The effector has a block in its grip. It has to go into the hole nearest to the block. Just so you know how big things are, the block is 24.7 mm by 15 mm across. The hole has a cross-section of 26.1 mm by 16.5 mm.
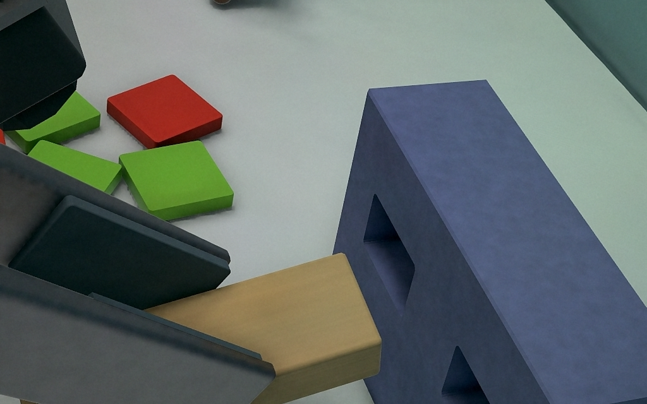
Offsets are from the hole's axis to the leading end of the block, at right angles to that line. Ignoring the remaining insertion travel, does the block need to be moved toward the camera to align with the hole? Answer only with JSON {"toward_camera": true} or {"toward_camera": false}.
{"toward_camera": false}
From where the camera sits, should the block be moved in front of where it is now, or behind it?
behind
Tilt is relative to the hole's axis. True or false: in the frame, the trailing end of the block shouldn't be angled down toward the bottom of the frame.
True
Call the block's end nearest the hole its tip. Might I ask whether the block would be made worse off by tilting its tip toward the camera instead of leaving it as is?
Yes
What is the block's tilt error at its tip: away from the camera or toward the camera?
The tip is off by 10° toward the camera.
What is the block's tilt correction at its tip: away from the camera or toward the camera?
The tip needs 10° away from the camera.
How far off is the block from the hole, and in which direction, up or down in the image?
12.2 mm down
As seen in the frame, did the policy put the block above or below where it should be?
Below
